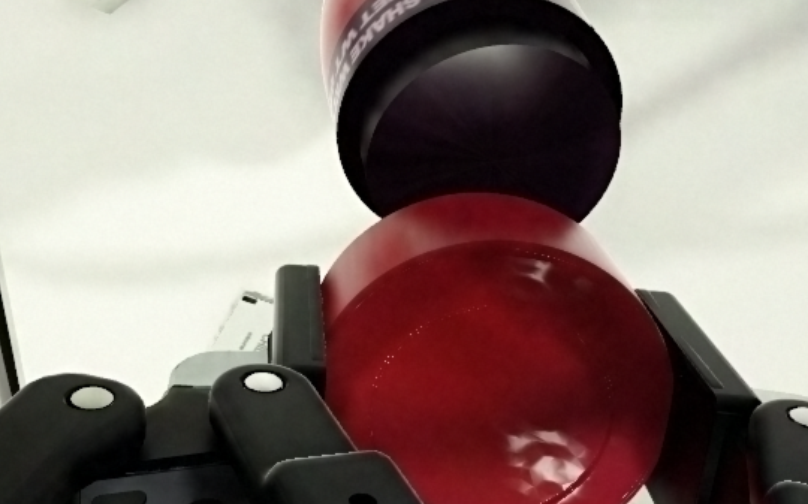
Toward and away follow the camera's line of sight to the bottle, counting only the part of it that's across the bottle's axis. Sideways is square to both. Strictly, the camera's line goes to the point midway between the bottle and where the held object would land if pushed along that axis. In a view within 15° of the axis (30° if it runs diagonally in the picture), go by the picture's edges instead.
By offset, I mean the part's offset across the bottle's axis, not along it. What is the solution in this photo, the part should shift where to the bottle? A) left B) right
B
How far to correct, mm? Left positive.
-13.0 mm
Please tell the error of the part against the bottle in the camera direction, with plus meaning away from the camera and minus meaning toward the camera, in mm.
+11.9 mm
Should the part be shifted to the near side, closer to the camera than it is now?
Yes
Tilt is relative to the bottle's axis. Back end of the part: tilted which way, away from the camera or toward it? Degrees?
Toward the camera, 16°
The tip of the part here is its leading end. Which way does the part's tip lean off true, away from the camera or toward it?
Away
